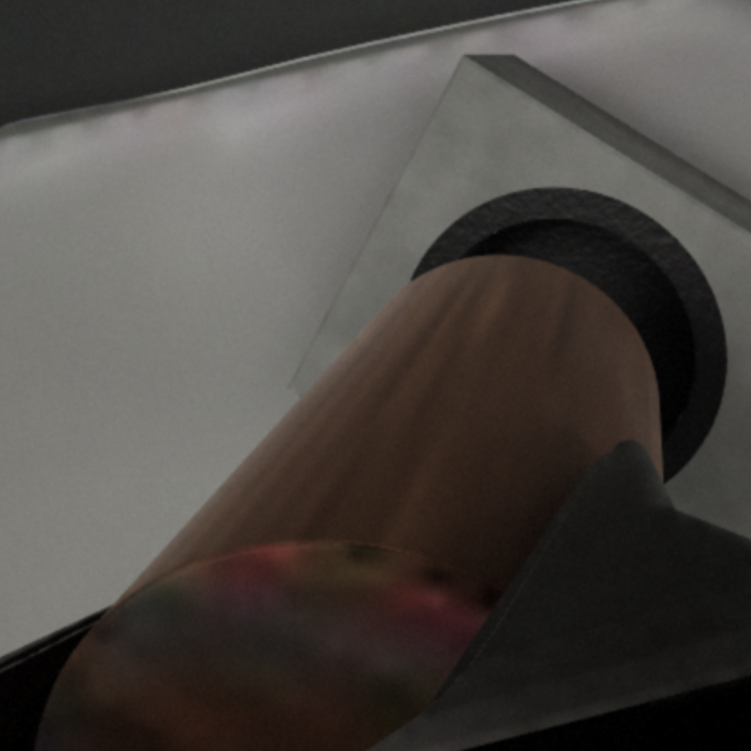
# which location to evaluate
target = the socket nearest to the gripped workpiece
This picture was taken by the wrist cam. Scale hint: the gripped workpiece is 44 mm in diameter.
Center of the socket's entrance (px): (555, 356)
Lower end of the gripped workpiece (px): (502, 407)
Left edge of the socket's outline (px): (425, 346)
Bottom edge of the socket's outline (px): (552, 485)
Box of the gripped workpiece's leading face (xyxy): [350, 254, 659, 549]
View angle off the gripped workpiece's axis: 19°
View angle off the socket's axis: 19°
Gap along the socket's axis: 32 mm
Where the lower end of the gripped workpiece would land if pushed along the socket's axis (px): (552, 354)
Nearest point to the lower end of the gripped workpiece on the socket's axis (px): (505, 409)
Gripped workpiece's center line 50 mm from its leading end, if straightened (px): (375, 539)

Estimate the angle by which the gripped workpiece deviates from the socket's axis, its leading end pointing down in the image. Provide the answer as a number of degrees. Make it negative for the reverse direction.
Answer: -1

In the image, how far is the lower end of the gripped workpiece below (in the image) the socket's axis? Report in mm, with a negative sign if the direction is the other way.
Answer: 0

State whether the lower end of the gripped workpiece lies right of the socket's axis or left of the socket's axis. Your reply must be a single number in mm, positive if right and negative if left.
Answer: -1

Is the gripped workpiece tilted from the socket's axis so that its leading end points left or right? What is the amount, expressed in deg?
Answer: Left, 9°
